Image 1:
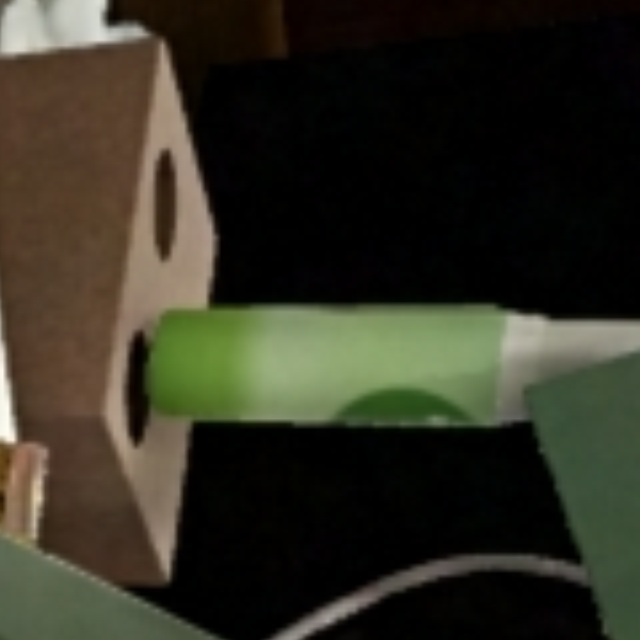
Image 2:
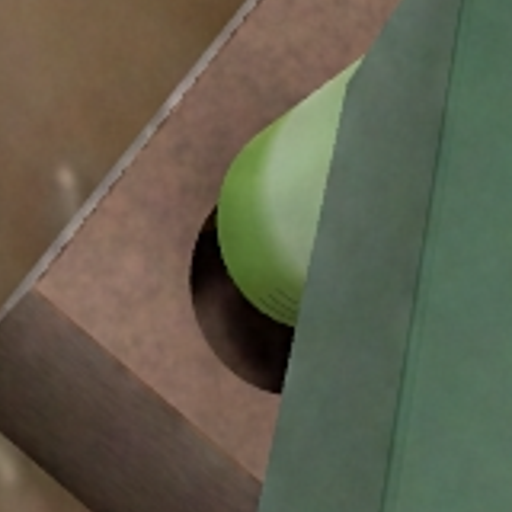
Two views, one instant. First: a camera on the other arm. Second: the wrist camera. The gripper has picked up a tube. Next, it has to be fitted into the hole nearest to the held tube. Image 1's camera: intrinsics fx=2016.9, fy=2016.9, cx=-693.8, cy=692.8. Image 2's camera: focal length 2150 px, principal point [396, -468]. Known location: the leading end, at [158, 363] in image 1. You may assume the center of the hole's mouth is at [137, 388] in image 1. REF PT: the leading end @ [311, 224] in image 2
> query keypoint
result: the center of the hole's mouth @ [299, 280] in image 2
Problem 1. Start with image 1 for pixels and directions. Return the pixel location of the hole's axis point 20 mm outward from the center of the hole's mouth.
[261, 384]
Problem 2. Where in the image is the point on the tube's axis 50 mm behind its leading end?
[484, 369]
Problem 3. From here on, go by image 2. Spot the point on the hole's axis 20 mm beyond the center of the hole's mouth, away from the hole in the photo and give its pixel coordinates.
[369, 229]
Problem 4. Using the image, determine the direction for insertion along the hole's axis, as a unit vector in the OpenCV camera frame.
[-0.34, 0.50, 0.80]
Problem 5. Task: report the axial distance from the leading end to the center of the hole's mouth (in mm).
3.4 mm
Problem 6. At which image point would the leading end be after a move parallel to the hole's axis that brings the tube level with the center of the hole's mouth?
[300, 233]
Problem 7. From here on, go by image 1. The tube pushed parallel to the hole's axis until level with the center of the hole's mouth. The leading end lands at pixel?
[138, 363]
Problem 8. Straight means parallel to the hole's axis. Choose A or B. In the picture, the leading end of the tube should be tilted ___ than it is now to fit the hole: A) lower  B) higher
A
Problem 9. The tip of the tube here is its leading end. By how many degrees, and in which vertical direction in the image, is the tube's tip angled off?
4° up
